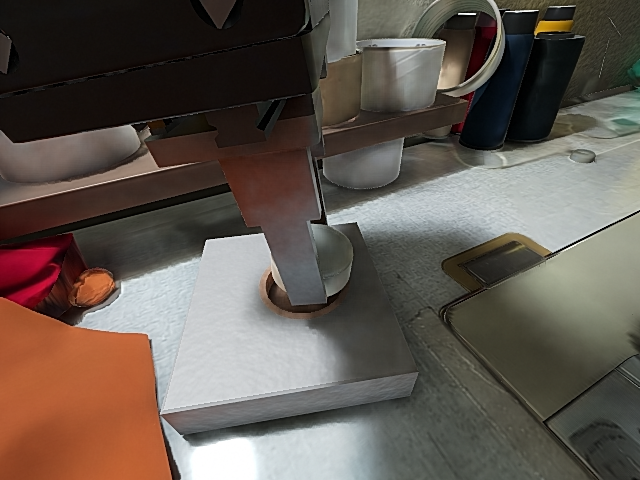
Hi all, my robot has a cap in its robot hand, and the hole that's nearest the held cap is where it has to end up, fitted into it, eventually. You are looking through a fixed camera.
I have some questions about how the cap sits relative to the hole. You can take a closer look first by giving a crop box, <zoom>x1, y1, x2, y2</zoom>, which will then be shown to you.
<zoom>210, 200, 360, 350</zoom>
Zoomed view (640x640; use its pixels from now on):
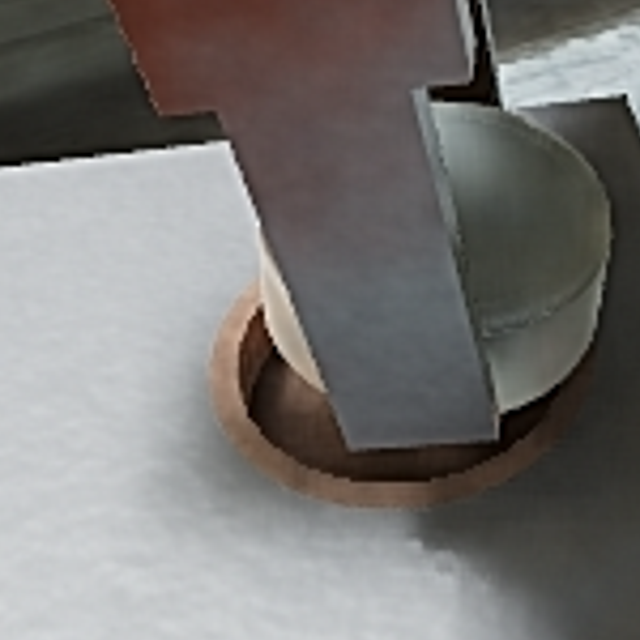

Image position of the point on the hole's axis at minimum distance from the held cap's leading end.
(397, 296)

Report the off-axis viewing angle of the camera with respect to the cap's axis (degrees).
45

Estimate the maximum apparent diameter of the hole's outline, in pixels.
332

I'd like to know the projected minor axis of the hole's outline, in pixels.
245

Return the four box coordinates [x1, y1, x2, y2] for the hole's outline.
[237, 235, 567, 483]

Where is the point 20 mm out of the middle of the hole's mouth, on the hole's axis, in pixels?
(390, 232)

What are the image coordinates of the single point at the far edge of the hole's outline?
(393, 236)

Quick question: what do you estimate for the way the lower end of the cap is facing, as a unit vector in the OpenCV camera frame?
[-0.06, 0.77, 0.63]

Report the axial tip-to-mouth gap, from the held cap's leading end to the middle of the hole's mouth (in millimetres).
9.2

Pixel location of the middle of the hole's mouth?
(402, 346)

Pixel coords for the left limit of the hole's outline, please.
(236, 364)

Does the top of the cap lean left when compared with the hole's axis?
No

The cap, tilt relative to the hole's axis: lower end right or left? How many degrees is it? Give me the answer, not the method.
6 degrees left

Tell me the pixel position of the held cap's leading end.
(431, 296)

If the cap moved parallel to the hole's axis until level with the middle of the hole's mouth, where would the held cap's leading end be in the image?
(435, 346)
